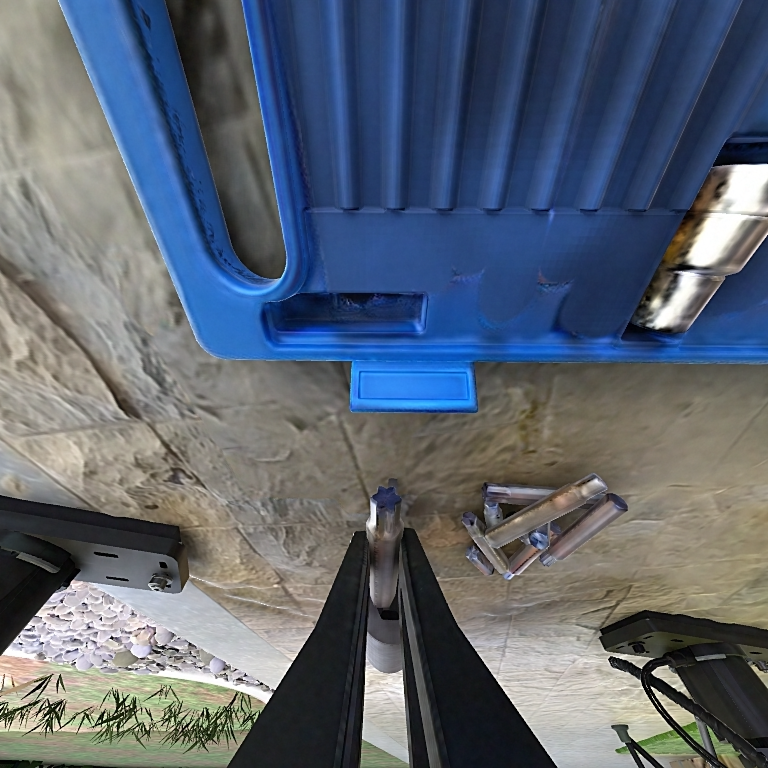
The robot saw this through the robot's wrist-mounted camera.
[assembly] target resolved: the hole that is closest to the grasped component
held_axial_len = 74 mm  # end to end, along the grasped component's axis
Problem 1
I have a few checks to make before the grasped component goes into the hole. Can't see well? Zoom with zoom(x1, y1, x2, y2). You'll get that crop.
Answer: zoom(320, 540, 430, 650)
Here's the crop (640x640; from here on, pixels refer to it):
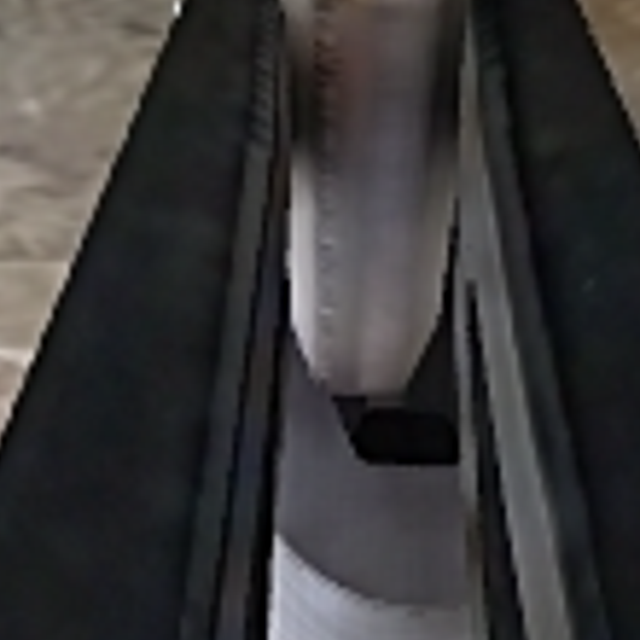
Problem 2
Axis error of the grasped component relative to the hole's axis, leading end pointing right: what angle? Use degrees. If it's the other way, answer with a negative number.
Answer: -1
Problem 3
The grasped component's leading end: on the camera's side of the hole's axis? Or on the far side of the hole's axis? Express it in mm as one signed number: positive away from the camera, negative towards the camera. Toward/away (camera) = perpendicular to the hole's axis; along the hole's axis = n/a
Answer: 1.9
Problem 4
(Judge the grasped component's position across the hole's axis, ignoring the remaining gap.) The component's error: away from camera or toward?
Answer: Away from the camera.
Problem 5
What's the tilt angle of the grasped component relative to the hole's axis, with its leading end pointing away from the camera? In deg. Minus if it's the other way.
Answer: 3
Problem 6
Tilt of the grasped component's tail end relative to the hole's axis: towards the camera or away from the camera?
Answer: Towards
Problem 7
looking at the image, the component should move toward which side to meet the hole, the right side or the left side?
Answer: the right side
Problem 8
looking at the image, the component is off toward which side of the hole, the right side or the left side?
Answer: the left side
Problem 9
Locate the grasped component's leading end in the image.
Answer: (363,315)
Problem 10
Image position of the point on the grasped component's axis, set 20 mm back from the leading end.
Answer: (367,211)
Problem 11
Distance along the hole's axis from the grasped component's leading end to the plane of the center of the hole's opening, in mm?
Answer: 1.3 mm
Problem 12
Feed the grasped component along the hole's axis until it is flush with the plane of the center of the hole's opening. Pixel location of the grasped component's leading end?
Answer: (363,322)
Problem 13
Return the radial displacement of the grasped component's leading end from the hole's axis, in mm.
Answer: 4.0
